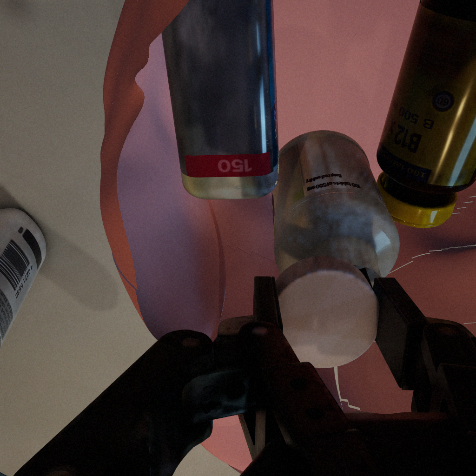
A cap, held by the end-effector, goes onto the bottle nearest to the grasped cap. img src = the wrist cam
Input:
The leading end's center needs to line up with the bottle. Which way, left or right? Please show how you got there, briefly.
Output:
Leading end at [320, 304], bottle at [345, 292]
Gap along the axis ≈ 11.8 mm
Pushed straight on, it lands at [316, 282]
Its miss has a component of 26.7 px left
Scale that way ≈ 2.55 px/mm
Offset = 26.7 / 2.55 = 10.5 mm
Final answer: right
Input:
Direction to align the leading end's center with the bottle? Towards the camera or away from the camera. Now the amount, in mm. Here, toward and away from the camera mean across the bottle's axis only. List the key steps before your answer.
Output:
Leading end at [320, 304], bottle at [345, 292]
Gap along the axis ≈ 11.8 mm
Pushed straight on, it lands at [316, 282]
Its miss has a component of 15.7 px towards the camera
Scale that way ≈ 1.77 px/mm
Offset = 15.7 / 1.77 = 8.9 mm
Final answer: 8.9 mm away
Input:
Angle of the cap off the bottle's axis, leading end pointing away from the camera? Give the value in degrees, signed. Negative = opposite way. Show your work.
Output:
Leading end at [320, 304]
10 mm back along its center line: [324, 316]
If it were straight, that would be at [323, 324]
The difference has a component of 6.4 px towards the camera
At about 1.87 px/mm, that's 6.4 / 1.87 = 3.4 mm
Its tail end leans asin(3.4 / 10) = 20° that way, so its leading end points away from the camera
Final answer: 20
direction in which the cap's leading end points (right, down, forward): [0.03, -0.31, 0.95]
